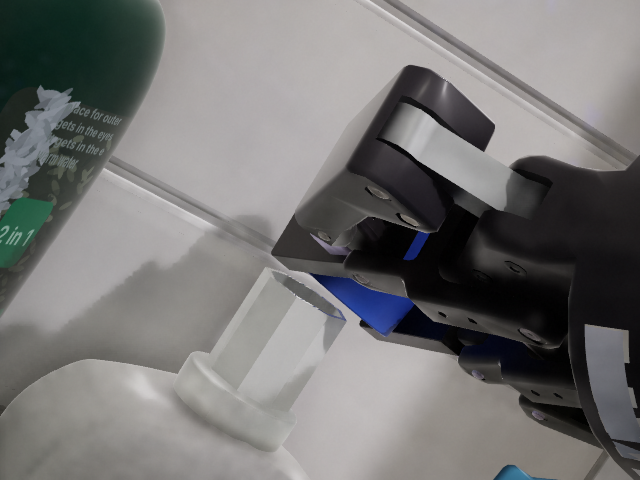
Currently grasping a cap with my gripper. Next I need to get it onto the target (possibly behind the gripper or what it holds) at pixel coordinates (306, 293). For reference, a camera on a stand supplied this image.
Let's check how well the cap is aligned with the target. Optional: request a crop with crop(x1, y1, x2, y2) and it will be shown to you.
crop(200, 190, 450, 440)
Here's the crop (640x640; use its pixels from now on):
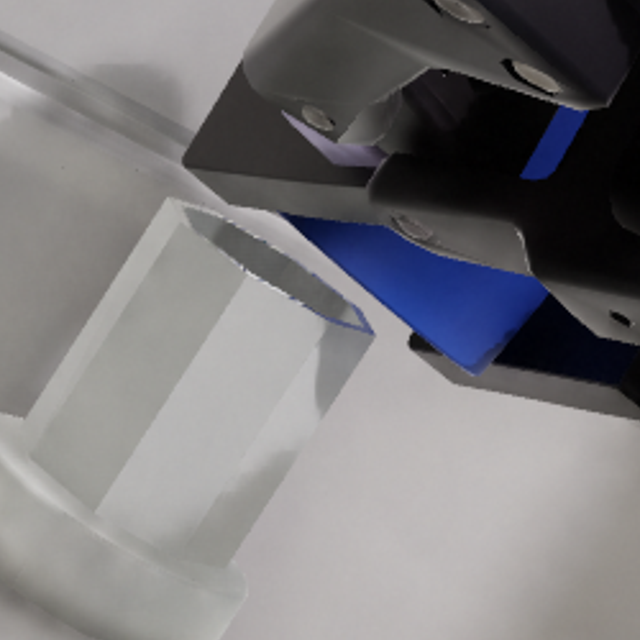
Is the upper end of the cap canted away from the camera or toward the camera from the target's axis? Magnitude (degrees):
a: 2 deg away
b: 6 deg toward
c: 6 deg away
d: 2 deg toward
c
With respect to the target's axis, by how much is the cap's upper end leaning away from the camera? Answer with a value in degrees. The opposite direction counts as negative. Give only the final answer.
6
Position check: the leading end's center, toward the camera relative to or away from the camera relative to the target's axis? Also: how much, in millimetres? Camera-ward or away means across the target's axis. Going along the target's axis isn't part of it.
Away, 2.4 mm
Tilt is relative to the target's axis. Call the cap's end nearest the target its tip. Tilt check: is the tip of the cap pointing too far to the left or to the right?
left
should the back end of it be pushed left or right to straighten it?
left
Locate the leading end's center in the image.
(363, 281)
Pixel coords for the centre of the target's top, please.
(271, 265)
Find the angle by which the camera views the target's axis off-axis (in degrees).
81 deg
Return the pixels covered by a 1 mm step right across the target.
10.0
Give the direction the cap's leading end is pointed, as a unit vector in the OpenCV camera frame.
[-0.65, 0.76, 0.02]
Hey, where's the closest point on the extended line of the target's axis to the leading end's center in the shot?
(289, 237)
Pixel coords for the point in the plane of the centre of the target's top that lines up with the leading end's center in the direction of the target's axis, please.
(345, 308)
